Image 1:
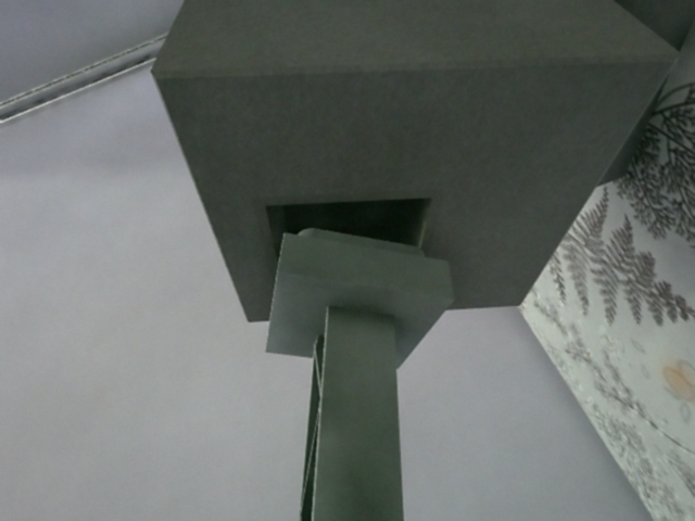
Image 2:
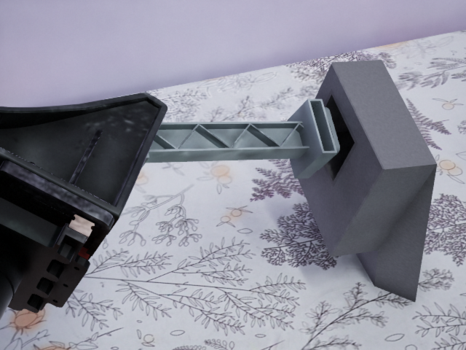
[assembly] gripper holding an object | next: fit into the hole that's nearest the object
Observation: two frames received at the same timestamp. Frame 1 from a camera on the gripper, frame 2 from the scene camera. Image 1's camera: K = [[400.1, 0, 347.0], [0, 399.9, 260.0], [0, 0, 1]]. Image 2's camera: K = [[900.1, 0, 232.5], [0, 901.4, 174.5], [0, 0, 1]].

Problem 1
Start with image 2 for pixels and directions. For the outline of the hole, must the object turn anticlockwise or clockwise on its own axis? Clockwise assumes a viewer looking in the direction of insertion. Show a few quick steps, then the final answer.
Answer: Across its leading end, its midline runs from (316, 117) to (329, 161)
Matched to the hole, that would run from (314, 120) to (331, 158)
So it's rolled about 13° clockwise
=> anticlockwise
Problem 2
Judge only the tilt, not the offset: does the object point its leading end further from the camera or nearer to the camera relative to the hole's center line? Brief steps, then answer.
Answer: If it were straight, the object would be seen about 62° from end-on
It's seen about 57° from end-on
Its tail end leans 62 - 57 = 5° nearer to the camera, so its leading end points further from the camera
=> further
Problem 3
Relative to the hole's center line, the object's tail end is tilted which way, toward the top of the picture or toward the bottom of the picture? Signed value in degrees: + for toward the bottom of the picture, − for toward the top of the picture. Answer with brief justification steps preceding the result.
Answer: Leading end at (322, 138)
50 mm back along its center line: (241, 140)
If it were straight, that would be at (238, 146)
The difference has a component of 5.7 px toward the top of the picture
At about 1.93 px/mm, that's 5.7 / 1.93 = 3.0 mm
Its tail end leans asin(3.0 / 50) = 3° that way, so its leading end points toward the bottom of the picture
=> -3
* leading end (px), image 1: (350, 274)
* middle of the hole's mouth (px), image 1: (348, 254)
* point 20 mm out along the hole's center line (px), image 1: (356, 330)
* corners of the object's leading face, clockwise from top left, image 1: (298, 224), (429, 247), (389, 313), (284, 297)
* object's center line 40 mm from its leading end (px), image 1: (344, 471)
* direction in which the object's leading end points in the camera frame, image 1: [0.03, -0.78, 0.62]
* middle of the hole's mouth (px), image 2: (332, 138)
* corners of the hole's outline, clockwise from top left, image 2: (331, 94), (354, 142), (333, 181), (311, 134)
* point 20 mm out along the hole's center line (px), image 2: (299, 141)
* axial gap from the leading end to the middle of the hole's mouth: 5.8 mm
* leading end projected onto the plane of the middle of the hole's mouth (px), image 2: (332, 138)
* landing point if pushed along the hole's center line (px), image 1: (348, 254)
